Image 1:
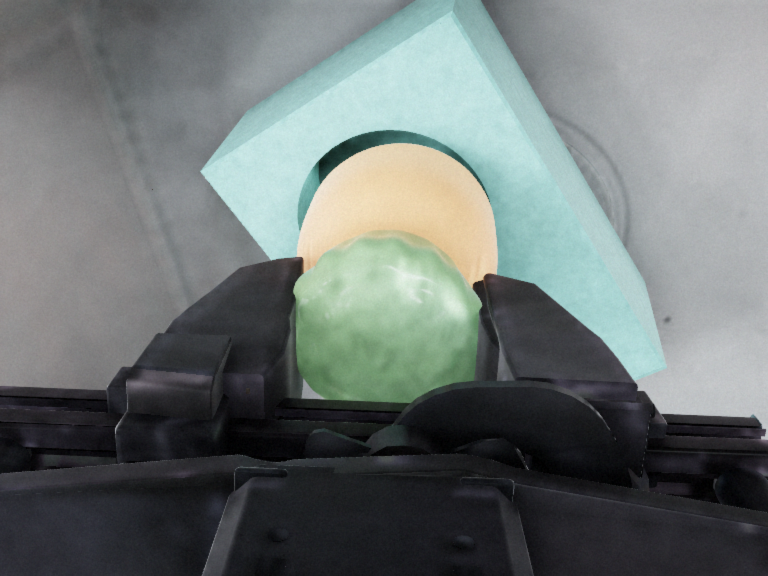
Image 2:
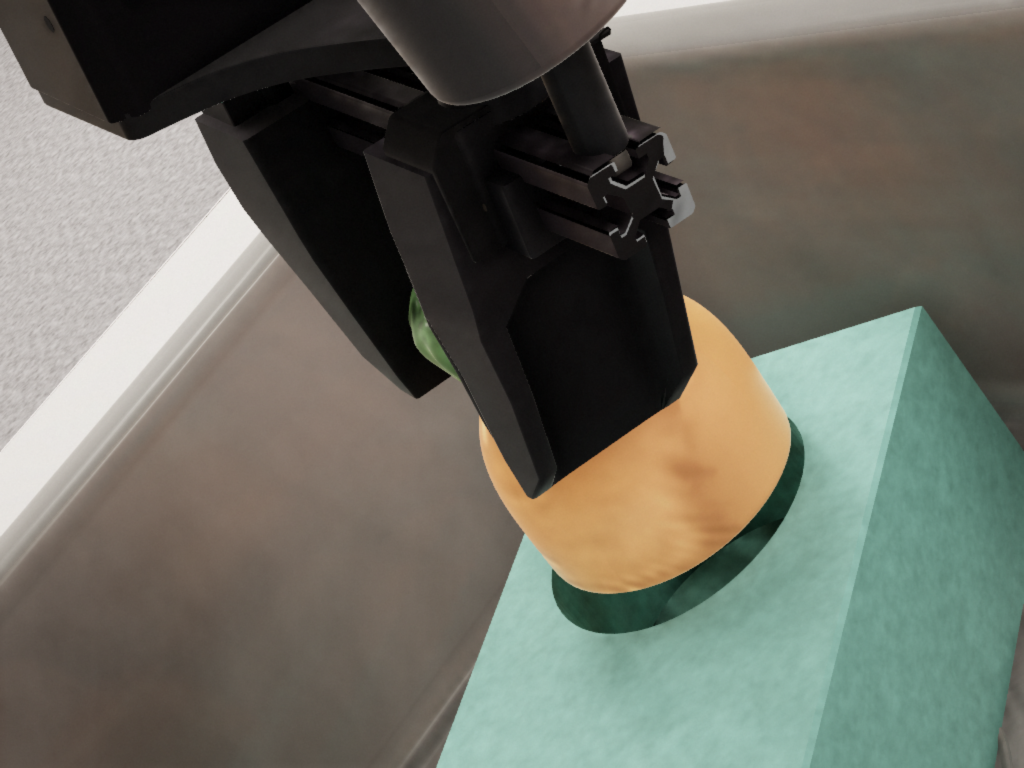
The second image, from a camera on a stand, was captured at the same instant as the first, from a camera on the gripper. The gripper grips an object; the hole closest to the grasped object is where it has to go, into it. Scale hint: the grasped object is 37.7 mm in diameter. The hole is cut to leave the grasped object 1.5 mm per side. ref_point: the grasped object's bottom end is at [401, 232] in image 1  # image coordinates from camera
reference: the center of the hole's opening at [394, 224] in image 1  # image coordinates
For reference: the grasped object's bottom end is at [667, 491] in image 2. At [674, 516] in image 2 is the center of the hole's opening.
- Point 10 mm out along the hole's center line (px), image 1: [388, 248]
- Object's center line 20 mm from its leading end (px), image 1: [393, 280]
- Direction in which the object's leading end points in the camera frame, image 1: [0.09, -0.48, 0.87]
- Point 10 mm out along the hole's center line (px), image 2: [634, 466]
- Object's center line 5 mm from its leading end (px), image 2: [648, 465]
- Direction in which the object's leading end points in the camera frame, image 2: [0.51, 0.71, 0.48]
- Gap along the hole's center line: 4.8 mm
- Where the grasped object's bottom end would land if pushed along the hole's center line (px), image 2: [686, 515]
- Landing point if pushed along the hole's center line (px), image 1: [404, 221]
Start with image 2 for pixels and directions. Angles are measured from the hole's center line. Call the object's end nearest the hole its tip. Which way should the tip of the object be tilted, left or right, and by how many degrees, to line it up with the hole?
Right, 4 degrees
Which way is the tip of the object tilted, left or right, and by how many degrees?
Left, 4 degrees
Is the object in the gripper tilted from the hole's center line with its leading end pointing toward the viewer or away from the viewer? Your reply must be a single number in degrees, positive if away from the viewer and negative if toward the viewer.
1
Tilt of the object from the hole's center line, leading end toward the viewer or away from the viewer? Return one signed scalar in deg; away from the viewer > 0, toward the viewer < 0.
1
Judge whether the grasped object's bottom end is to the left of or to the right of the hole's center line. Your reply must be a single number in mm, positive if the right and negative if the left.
1.3
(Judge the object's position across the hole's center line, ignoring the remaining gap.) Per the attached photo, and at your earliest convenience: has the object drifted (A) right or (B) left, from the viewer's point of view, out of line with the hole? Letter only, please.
A
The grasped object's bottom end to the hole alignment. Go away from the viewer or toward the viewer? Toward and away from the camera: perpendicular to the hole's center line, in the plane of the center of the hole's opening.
Away
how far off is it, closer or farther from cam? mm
closer, 1.6 mm
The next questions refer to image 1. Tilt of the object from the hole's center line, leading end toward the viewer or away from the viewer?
Away
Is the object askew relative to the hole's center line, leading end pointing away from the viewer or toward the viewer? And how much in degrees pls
Away, 3°
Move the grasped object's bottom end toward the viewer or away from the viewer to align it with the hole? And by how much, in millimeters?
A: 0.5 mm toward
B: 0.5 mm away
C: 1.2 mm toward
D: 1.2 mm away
D
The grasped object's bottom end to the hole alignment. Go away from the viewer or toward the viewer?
Away
